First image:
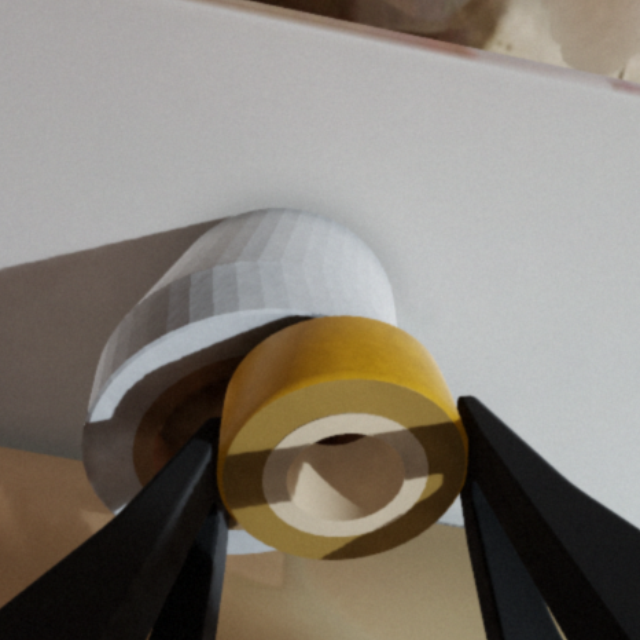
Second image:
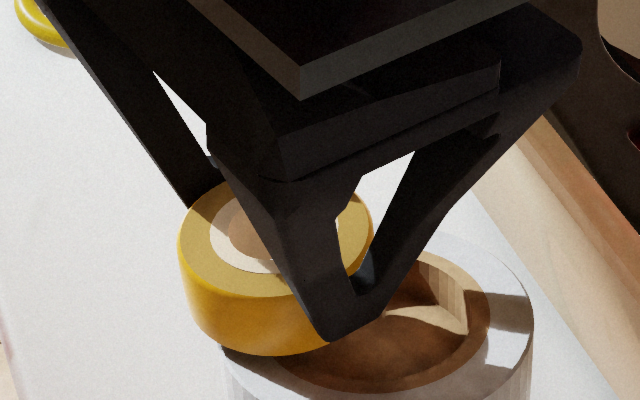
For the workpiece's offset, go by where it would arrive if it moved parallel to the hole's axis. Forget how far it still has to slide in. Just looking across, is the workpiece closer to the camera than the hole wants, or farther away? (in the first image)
closer
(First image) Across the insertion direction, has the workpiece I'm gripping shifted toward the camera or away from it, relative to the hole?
It has shifted toward the camera.
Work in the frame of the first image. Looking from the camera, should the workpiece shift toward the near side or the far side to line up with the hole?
Far side
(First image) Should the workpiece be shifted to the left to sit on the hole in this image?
Yes
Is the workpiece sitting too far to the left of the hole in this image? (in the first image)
No
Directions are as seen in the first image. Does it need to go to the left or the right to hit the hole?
left
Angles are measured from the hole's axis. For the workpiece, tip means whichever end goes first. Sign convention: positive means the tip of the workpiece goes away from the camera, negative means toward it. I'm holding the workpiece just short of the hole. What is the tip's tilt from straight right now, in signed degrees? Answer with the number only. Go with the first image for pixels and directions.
4.8
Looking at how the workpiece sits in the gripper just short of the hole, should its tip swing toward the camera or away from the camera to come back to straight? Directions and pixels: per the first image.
Its tip should swing 4.8° toward the camera.
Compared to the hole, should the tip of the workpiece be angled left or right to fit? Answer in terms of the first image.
Left.
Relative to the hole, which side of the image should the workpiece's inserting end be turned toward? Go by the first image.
Left
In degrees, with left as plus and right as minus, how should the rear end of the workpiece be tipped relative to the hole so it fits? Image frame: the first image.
-5.0°
